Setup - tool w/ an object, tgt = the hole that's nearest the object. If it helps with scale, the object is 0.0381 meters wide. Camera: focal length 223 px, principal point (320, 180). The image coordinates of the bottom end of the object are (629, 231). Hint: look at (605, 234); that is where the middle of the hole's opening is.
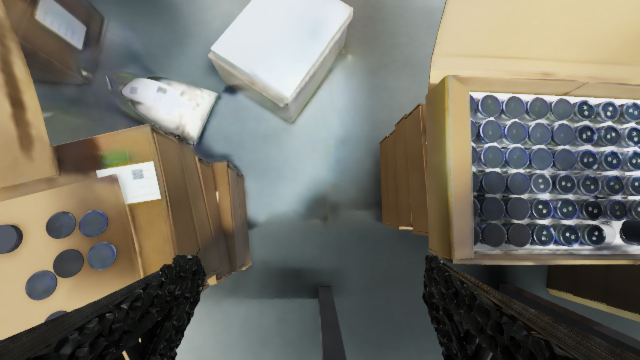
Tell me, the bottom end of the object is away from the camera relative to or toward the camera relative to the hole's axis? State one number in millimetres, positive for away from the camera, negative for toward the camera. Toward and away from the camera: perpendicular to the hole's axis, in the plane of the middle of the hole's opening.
6.0
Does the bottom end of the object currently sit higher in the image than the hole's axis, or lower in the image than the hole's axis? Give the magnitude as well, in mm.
higher, 9.9 mm
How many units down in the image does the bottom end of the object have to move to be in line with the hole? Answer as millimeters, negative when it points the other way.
9.9
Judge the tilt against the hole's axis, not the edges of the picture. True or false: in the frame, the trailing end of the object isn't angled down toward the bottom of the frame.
True
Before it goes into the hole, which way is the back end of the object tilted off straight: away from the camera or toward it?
The back end is tilted 6° away from the camera.
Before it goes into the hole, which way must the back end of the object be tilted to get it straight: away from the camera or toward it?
The back end must be tilted 6° toward the camera.
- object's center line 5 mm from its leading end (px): (634, 231)
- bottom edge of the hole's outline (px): (605, 245)
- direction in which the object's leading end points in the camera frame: [-0.15, 0.16, 0.98]
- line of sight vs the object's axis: 62°
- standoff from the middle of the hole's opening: 26.3 mm
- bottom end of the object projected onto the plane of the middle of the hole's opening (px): (608, 228)
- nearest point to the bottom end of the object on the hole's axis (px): (626, 236)
